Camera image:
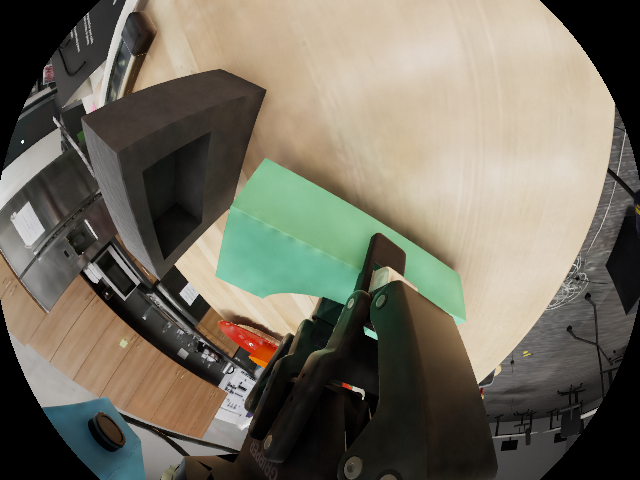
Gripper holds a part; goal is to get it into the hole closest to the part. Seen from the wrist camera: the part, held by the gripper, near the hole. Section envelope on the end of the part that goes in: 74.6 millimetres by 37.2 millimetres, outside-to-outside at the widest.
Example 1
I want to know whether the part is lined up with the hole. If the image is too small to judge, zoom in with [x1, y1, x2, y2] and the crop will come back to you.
[90, 0, 430, 340]
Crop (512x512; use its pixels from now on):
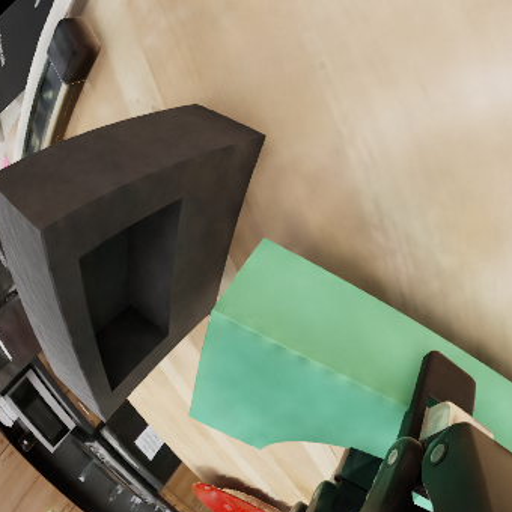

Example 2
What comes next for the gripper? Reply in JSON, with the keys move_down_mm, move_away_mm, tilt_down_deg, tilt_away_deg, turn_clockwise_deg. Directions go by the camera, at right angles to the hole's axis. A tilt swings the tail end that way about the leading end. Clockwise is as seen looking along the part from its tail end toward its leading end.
{"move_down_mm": 9.0, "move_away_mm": -4.5, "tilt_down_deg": 9, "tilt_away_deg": -8, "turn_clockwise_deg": 0}

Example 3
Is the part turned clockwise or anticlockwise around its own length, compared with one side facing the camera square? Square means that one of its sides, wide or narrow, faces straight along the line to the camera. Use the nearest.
clockwise

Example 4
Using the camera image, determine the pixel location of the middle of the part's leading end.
(216, 338)

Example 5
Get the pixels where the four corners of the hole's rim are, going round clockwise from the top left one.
(78, 258), (182, 197), (169, 334), (111, 393)

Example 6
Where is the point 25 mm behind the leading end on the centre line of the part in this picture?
(275, 368)

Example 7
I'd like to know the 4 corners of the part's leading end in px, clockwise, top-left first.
(264, 236), (219, 353), (186, 416), (210, 310)

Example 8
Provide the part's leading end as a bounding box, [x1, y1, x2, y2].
[186, 236, 264, 416]

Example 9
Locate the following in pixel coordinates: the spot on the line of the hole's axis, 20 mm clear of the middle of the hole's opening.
(172, 336)

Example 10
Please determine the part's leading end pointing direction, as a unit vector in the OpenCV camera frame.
[-0.86, -0.44, -0.26]

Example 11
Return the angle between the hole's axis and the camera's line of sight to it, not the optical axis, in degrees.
61

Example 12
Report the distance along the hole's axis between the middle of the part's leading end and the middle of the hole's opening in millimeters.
33 mm

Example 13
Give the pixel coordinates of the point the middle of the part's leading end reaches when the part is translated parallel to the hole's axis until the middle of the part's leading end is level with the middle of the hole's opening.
(153, 292)

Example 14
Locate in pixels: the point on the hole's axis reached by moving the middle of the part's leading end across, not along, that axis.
(199, 357)
